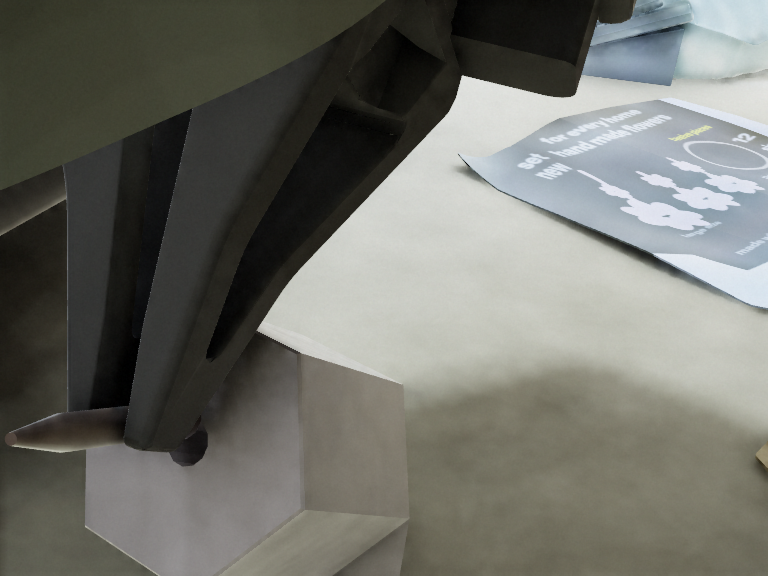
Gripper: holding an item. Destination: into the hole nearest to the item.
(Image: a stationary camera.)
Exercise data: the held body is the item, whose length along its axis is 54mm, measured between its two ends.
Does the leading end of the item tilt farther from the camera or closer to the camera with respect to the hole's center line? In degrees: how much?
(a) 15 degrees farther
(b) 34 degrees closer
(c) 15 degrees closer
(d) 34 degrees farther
a
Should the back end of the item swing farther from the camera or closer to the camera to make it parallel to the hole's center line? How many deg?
Farther, 15 degrees
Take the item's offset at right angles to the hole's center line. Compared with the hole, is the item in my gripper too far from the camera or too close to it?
It's too close to the camera.
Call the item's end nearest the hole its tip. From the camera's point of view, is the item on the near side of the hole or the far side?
The near side.
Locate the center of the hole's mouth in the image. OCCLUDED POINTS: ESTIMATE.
(187, 442)
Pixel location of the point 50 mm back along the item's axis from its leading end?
(28, 436)
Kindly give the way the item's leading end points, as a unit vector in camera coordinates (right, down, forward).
[0.22, 0.06, 0.97]
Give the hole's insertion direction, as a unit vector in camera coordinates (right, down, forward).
[0.44, 0.20, 0.88]
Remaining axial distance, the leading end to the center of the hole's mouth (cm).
0.33 cm
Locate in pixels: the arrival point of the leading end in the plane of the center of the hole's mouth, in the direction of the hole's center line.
(195, 419)
